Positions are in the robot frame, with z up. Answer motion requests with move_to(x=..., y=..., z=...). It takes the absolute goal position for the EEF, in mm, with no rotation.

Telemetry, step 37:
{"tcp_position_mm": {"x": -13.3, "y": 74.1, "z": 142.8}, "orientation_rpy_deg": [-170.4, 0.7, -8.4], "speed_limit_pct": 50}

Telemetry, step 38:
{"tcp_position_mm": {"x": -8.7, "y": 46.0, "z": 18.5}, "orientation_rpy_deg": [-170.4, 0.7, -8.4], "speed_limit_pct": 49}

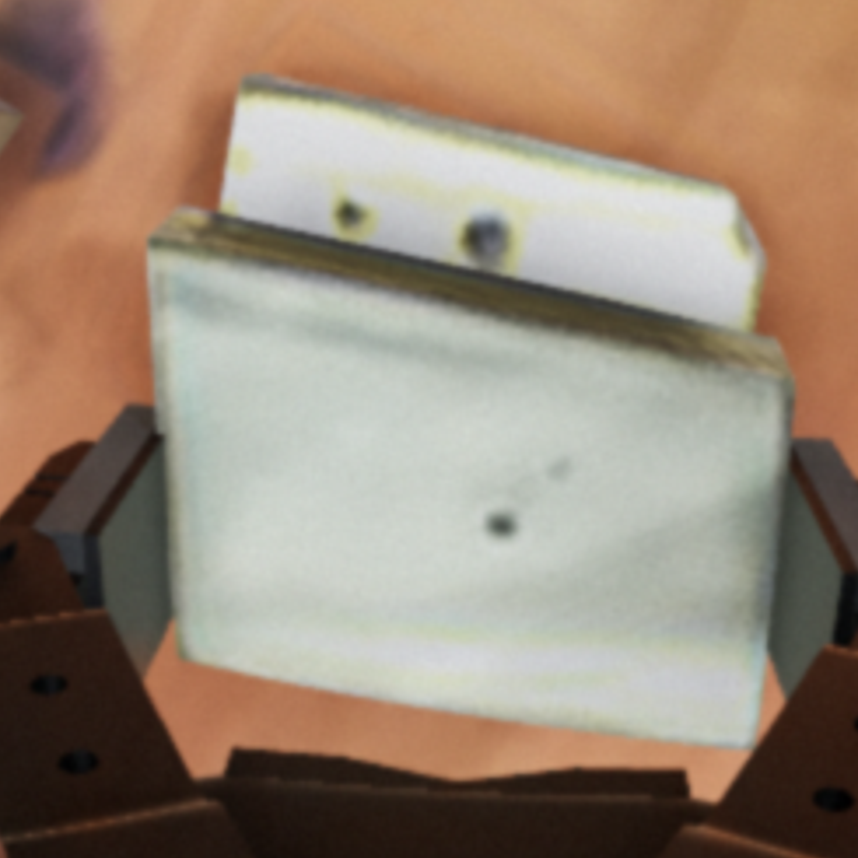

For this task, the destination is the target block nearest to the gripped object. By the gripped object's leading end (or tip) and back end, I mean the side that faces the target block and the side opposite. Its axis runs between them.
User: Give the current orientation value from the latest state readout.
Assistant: [-170.4, 0.7, -8.4]
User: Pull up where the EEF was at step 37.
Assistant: {"x": -13.3, "y": 74.1, "z": 142.8}
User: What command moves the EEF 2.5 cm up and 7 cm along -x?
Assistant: move_to(x=-78.7, y=46.0, z=43.5)
